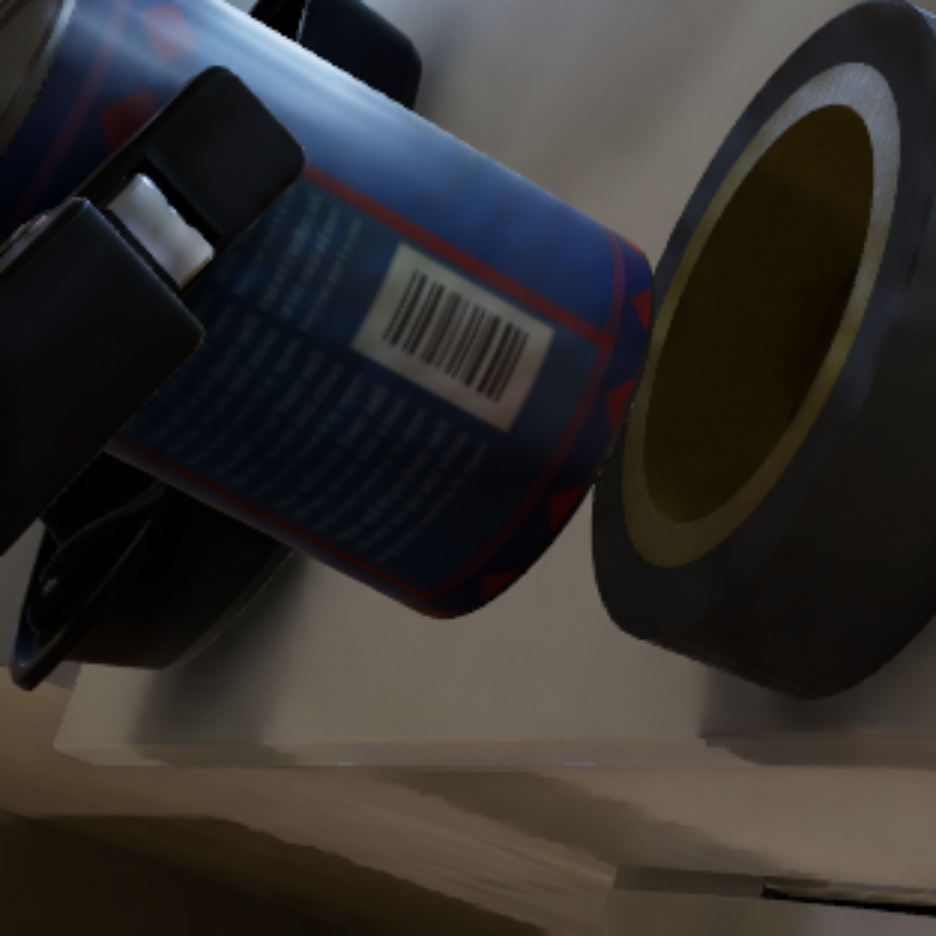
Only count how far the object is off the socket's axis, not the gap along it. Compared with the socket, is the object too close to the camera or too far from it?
Too far
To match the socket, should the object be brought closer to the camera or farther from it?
Closer
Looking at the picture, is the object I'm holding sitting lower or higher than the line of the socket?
lower
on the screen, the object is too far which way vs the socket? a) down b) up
a
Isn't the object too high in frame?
No
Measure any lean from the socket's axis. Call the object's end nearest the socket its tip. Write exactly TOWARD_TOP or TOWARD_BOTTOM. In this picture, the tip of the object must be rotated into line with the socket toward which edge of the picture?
TOWARD_TOP
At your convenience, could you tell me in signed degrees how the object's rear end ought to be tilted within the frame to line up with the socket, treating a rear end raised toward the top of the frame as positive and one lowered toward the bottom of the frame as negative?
-6°
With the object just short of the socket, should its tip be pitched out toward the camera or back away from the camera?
Out toward the camera
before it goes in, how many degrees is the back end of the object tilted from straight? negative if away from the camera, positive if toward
+5°
